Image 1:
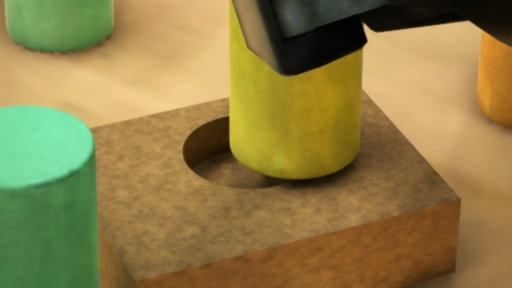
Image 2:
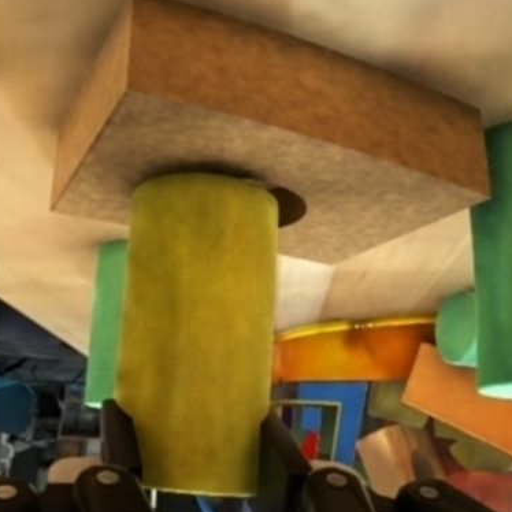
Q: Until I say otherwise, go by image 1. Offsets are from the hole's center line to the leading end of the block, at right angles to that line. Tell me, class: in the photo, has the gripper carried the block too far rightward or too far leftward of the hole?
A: It has carried it too far rightward.
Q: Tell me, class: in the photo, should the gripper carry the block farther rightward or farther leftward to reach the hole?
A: It should carry it farther leftward.
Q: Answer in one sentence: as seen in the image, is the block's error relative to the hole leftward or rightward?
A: Its error is rightward.
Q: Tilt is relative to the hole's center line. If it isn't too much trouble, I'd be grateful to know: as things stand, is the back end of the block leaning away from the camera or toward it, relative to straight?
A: Away
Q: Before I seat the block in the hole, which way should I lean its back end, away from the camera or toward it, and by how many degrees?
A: Toward the camera, by 2 degrees.
